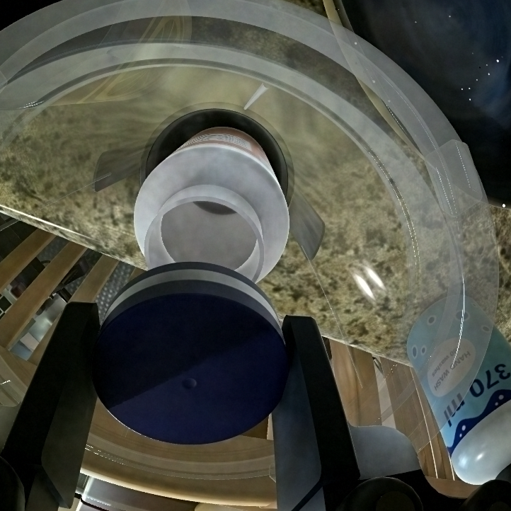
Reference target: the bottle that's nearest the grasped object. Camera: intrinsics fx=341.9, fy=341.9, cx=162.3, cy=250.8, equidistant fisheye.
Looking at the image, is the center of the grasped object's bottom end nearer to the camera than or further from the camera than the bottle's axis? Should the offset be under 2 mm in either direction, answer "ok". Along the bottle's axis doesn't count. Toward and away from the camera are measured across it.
further
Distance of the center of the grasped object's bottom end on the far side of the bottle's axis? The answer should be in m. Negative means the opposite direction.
0.012
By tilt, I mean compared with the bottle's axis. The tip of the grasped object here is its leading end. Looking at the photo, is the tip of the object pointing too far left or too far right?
It's pointing too far left.
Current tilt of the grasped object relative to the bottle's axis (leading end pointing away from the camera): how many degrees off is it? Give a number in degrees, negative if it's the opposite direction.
7.2
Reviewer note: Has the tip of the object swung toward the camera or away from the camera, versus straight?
The tip has swung 7.2° away from the camera.
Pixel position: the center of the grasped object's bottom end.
[190, 344]
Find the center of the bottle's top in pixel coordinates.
[203, 255]
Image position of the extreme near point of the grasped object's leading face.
[209, 261]
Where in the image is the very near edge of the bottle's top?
[215, 197]
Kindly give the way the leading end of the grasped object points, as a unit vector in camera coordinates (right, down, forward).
[0.09, -0.33, 0.94]
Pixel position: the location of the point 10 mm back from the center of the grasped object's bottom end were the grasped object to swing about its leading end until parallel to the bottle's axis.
[183, 376]
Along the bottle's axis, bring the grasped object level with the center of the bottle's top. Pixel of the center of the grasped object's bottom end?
[202, 293]
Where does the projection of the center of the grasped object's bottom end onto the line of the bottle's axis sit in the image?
[191, 300]
